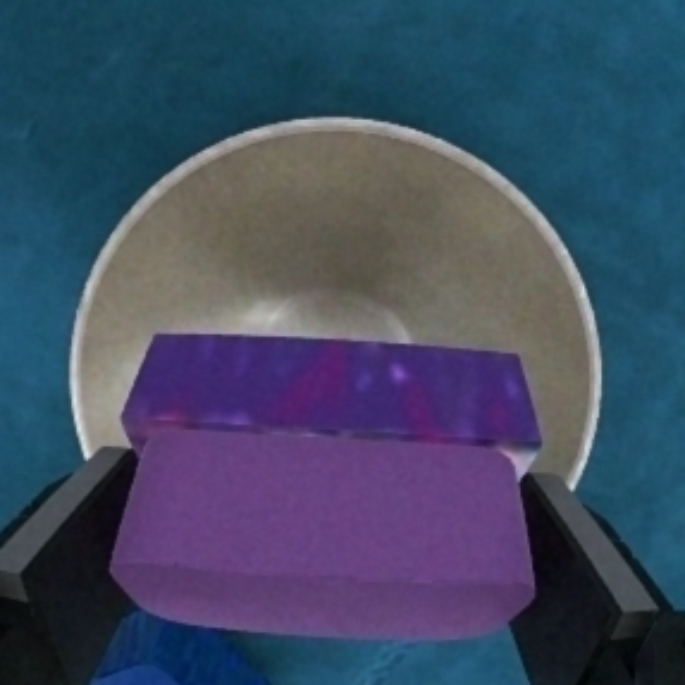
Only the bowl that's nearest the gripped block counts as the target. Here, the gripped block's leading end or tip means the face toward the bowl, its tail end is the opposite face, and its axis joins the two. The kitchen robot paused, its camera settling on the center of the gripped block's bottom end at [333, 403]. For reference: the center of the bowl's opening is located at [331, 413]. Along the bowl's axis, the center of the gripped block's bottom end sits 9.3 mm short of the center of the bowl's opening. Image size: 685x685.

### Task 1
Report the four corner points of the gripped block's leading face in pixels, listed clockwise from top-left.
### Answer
[151, 333], [521, 354], [475, 461], [185, 444]
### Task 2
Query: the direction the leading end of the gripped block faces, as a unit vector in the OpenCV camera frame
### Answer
[0.06, -0.79, 0.61]
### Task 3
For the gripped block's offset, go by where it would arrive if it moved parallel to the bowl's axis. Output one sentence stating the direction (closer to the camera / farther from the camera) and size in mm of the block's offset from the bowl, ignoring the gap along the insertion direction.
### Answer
The block is 5.1 mm closer to the camera.
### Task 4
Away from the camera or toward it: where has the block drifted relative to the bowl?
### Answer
Toward it
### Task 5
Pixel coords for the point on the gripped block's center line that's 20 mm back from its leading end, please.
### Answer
[327, 498]
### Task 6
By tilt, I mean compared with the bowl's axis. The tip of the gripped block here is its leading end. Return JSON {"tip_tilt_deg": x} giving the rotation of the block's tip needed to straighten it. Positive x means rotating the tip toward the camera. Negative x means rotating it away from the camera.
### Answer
{"tip_tilt_deg": -31}
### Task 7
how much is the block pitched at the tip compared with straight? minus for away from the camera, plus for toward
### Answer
+31°
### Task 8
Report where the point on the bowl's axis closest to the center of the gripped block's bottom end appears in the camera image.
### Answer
[329, 429]
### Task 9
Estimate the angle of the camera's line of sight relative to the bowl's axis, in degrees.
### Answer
18
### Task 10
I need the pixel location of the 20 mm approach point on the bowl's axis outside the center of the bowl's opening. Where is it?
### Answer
[326, 451]
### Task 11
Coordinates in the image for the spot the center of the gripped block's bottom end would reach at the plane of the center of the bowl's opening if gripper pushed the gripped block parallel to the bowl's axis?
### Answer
[334, 389]
